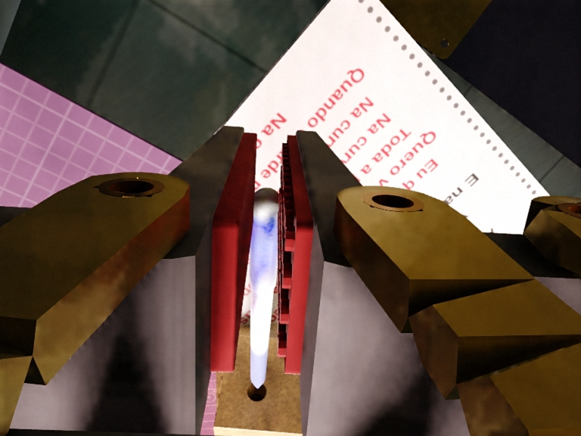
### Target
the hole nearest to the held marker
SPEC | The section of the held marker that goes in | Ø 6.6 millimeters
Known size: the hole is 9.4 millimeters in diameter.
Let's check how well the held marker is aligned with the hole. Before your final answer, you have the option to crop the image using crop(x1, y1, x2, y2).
crop(190, 330, 290, 430)
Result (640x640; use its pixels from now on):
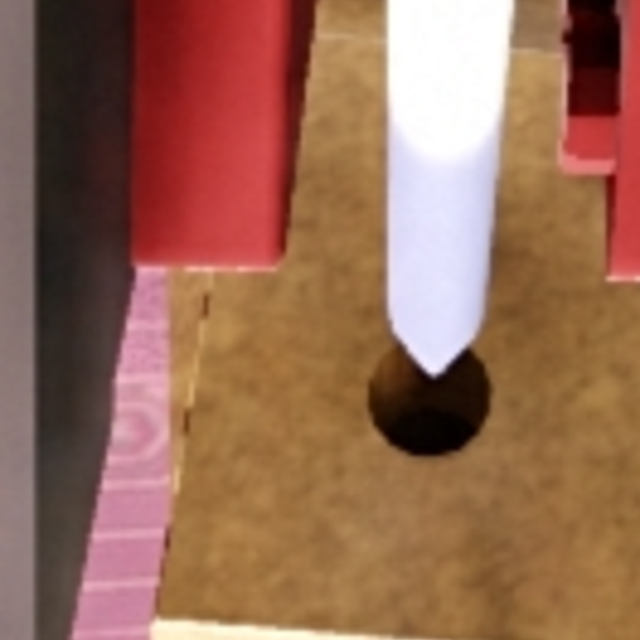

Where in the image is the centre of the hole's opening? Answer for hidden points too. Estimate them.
(429, 395)

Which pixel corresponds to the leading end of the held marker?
(433, 363)

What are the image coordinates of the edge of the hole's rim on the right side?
(492, 393)

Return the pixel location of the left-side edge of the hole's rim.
(366, 397)

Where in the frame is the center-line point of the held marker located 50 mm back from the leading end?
(444, 134)

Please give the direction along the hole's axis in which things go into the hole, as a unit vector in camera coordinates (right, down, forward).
[-0.05, 0.68, 0.73]

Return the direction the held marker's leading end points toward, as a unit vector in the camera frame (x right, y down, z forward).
[-0.07, 0.57, 0.82]

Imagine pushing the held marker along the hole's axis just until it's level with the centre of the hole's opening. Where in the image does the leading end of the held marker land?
(433, 378)

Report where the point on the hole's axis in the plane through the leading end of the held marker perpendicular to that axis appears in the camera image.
(429, 380)

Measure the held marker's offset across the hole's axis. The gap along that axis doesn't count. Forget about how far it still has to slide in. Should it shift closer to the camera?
Yes

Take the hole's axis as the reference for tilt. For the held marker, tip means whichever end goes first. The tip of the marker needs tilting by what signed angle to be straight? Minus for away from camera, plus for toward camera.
+8°

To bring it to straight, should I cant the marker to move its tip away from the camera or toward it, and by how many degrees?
Tip toward the camera, 8°

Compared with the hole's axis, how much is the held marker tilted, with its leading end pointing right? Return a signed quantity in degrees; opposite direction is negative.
-1

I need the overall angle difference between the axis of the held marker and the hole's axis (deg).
8°
